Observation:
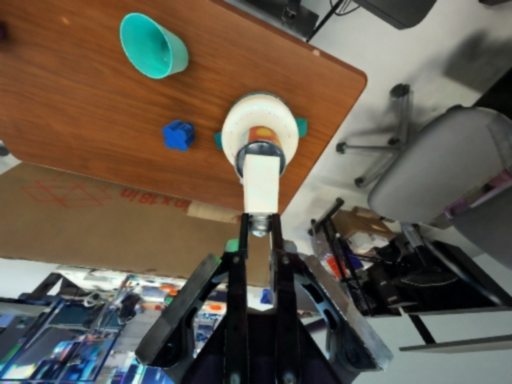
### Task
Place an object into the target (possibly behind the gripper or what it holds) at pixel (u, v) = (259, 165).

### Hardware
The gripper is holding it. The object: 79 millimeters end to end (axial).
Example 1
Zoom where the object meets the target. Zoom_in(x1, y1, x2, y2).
zoom_in(130, 90, 340, 300)
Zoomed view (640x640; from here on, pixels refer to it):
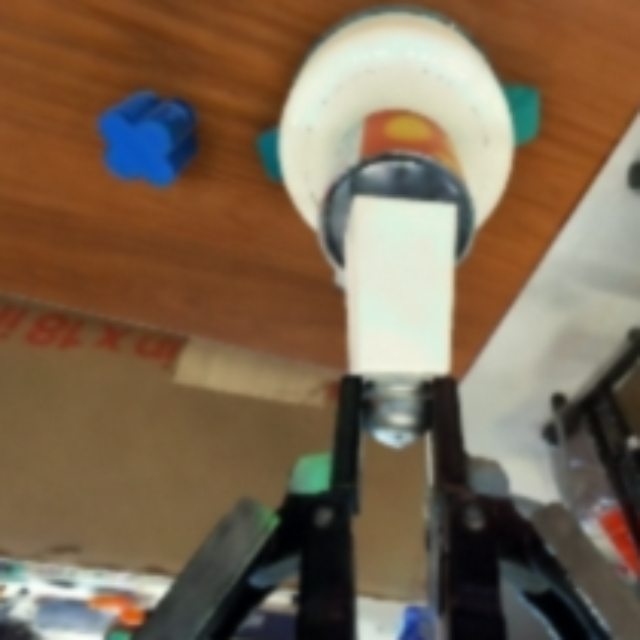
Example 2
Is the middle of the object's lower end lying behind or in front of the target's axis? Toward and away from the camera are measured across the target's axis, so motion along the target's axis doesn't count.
in front
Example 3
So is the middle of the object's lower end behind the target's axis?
no
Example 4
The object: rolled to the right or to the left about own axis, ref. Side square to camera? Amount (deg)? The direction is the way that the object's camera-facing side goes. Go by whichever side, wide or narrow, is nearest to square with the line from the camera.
11.6 deg right
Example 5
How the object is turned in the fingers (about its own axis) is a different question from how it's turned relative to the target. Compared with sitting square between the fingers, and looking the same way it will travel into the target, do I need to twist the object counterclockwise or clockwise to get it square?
counterclockwise
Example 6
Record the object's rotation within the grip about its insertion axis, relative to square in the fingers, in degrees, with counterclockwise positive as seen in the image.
-9.8°
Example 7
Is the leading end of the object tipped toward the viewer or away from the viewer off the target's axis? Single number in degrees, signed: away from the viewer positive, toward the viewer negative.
-34.6
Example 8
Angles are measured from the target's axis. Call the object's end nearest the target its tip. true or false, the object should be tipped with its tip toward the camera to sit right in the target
false
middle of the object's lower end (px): (396, 221)
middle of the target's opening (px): (395, 230)
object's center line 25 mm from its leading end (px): (396, 286)
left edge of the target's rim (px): (325, 233)
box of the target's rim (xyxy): [324, 161, 467, 287]
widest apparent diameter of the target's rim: 142 px
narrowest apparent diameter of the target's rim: 125 px
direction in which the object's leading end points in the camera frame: [0.00, -0.96, 0.27]
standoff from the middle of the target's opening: 13.7 mm
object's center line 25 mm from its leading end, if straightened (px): (397, 259)
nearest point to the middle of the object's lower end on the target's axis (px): (396, 248)
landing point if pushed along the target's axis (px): (395, 204)
